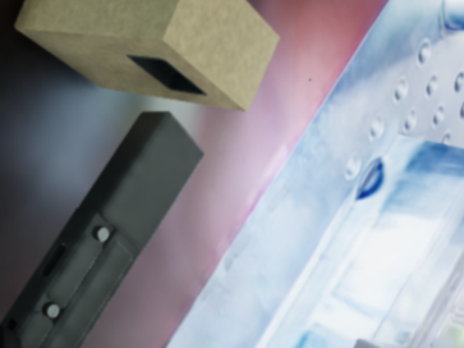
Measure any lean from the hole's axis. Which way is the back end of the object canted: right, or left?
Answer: It's canted left.

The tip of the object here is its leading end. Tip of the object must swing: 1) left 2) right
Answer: 1

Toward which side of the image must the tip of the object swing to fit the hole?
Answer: Left

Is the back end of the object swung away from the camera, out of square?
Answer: No

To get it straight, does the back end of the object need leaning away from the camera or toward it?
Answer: Away from the camera

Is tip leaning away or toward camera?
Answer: away

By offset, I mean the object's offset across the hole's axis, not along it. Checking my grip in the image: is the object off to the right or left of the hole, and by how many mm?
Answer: Right, 8 mm

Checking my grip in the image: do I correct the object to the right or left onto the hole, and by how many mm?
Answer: Left, 8 mm

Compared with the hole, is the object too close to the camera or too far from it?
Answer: Too far

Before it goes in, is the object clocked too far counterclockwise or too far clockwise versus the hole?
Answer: counterclockwise

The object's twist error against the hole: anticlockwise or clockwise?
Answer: The twist error is anticlockwise.
